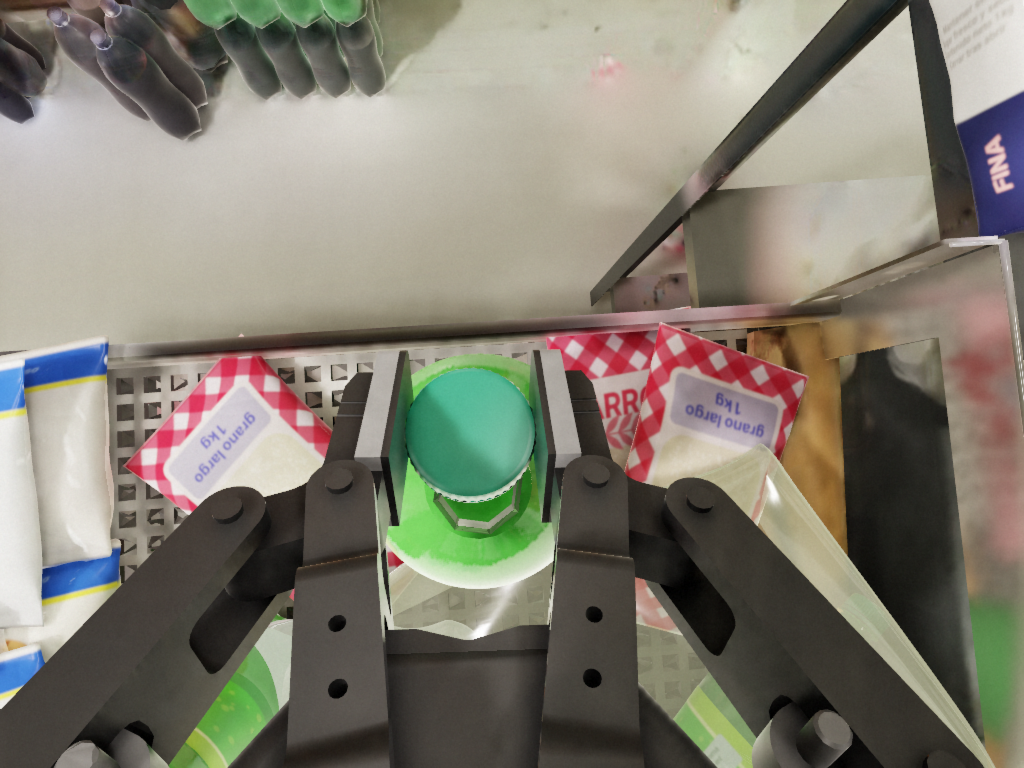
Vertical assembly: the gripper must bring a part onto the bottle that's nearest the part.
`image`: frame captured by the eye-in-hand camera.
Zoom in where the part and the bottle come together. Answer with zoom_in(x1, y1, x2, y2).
zoom_in(310, 340, 600, 630)
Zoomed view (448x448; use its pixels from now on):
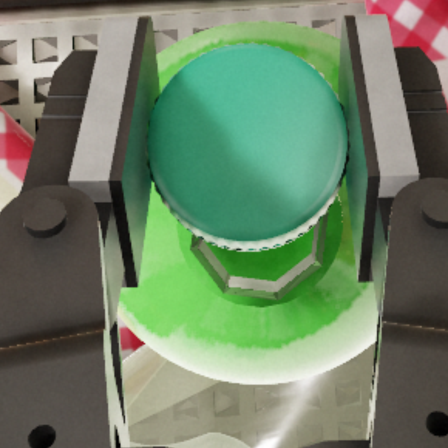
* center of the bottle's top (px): (259,230)
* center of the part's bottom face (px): (249,154)
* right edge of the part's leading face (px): (344,154)
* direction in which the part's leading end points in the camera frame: [-0.05, 0.23, 0.97]
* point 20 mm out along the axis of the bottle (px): (259,243)
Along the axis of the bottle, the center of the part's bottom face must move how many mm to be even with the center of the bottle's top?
Unclear when looking along the axis: about 13 to 31 mm. A side view would help.
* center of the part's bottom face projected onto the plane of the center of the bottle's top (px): (251,152)
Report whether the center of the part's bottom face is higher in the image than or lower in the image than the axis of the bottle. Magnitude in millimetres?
higher, 14 mm
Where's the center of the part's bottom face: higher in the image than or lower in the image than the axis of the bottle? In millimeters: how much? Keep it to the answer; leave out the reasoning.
higher, 14 mm
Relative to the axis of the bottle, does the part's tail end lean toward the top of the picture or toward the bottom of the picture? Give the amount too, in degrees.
up, 9.2°
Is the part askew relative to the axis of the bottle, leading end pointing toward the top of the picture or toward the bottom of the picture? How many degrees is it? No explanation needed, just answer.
down, 9.2°
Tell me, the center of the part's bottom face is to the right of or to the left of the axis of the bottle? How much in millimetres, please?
left, 2 mm
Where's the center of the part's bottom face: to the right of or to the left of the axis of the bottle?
left
